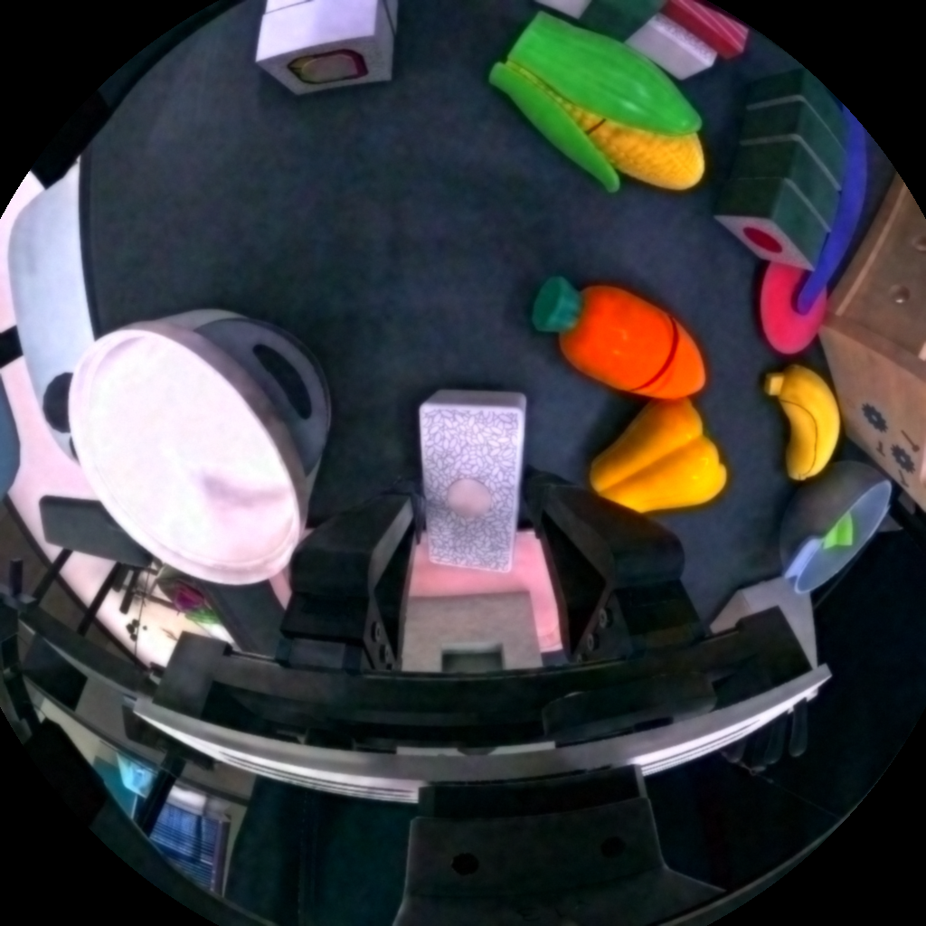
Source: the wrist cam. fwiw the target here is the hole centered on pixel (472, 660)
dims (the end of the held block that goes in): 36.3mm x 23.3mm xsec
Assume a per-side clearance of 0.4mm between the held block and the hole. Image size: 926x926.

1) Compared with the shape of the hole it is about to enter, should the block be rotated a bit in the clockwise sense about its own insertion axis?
No
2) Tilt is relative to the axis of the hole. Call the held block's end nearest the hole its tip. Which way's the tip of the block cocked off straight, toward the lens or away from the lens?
Toward
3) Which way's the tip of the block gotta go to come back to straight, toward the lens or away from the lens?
Away
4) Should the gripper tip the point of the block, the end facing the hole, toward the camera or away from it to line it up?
Away from it
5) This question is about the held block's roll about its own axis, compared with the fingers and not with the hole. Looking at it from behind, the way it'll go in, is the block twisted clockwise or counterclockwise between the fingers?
clockwise
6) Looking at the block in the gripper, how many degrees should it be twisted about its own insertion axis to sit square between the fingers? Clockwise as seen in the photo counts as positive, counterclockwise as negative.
-13°
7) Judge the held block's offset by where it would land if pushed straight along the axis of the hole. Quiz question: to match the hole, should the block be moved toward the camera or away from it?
Toward it
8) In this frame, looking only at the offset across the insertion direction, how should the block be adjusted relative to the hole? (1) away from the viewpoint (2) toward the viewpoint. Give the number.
2
